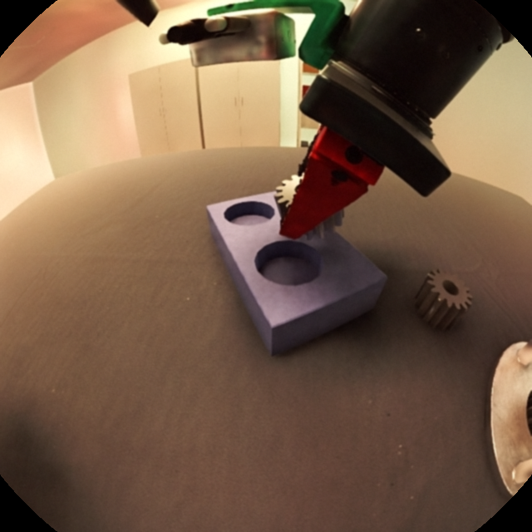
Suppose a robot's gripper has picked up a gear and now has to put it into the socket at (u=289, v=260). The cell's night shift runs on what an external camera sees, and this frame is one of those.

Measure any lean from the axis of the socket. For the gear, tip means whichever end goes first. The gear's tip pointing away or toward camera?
away
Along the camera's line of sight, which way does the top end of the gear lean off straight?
Toward the camera
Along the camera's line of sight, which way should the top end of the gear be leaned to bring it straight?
Away from the camera
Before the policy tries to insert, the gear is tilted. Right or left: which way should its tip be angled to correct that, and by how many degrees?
Left, 14 degrees
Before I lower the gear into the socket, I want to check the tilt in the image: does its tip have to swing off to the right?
No
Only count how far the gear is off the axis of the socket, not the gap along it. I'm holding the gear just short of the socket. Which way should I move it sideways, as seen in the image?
Left.
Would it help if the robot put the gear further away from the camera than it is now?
No
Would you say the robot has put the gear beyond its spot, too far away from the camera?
Yes
